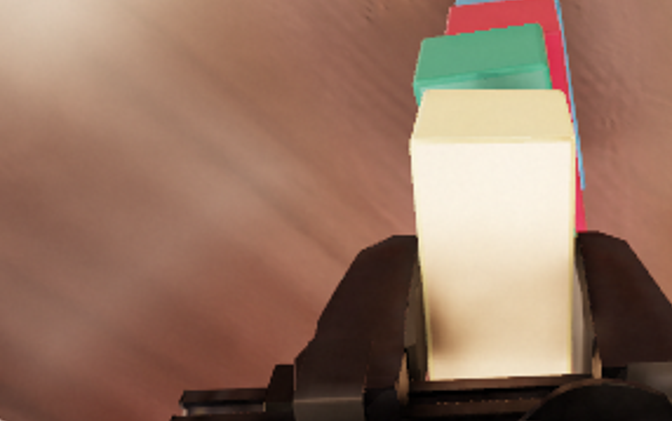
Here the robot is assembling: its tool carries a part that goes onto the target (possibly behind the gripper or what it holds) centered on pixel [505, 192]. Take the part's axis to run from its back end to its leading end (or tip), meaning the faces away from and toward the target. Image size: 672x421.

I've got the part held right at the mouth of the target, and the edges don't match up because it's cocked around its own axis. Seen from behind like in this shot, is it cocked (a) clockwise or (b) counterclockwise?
a

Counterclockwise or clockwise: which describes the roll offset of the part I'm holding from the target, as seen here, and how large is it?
Clockwise, 9°.

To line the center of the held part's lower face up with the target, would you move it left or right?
Right

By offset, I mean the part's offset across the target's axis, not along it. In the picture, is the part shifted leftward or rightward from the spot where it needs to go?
It's shifted leftward.

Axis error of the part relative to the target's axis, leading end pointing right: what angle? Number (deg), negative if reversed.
0

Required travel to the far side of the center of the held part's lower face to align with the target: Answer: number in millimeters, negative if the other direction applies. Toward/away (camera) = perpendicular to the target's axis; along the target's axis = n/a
0.6

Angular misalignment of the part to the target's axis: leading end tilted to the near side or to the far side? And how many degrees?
6° to the far side

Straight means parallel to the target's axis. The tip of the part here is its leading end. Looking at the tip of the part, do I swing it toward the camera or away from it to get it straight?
Toward

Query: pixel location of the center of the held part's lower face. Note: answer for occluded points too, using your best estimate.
(498, 224)

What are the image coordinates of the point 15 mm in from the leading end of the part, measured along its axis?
(499, 256)

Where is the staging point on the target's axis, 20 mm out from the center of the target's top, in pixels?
(506, 237)

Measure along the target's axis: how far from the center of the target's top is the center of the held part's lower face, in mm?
15.3 mm

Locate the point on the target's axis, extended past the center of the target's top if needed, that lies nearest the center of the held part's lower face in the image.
(506, 226)

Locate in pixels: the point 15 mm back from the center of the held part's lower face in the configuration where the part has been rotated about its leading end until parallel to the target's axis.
(499, 262)

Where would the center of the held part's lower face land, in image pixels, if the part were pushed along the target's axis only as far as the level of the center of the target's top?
(497, 190)
